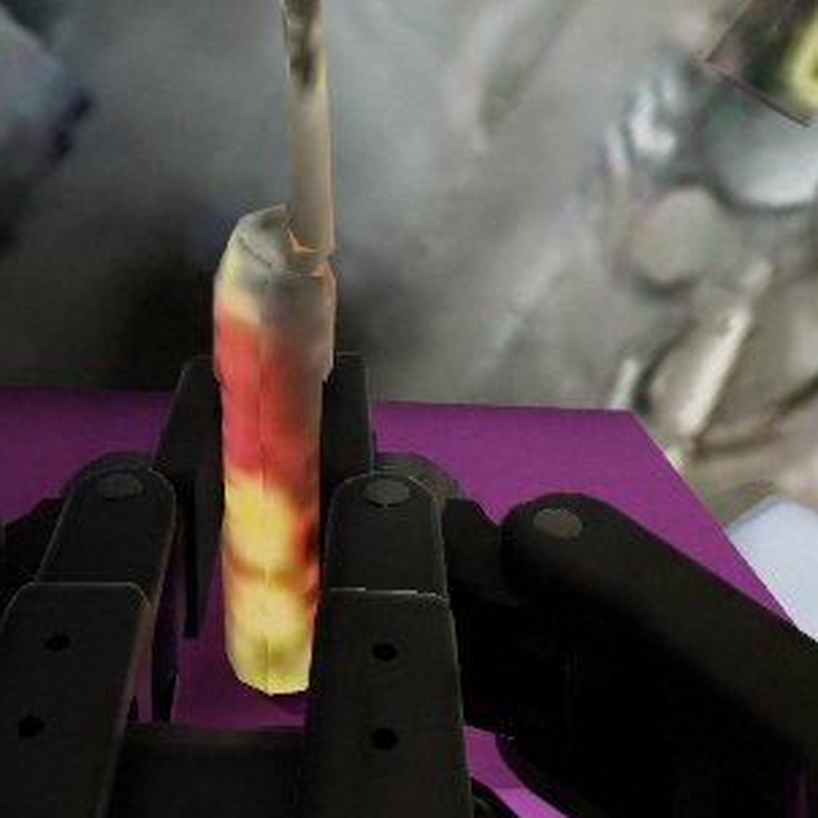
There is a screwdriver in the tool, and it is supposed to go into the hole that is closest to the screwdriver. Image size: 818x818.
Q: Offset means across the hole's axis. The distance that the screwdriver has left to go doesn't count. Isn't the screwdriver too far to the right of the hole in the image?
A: No
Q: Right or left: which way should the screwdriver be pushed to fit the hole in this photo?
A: It should be pushed to the right.
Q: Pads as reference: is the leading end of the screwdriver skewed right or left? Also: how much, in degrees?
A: right, 1°
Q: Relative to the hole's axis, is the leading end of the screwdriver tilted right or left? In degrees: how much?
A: right, 8°
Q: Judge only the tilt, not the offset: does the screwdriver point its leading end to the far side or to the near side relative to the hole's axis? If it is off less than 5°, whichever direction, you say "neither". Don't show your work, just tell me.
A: neither
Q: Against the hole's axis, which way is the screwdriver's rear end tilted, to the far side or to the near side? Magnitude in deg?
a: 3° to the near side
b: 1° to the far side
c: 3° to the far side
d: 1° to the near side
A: a
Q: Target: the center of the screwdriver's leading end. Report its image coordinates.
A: [281, 647]
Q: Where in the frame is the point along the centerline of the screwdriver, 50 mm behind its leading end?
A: [272, 373]
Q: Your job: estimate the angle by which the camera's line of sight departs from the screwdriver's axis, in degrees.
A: 46°
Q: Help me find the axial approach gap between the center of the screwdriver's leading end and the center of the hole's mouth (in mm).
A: 2 mm
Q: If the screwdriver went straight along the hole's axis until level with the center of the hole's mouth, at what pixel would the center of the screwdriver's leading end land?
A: [280, 659]
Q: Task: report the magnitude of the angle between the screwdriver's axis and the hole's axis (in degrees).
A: 8°
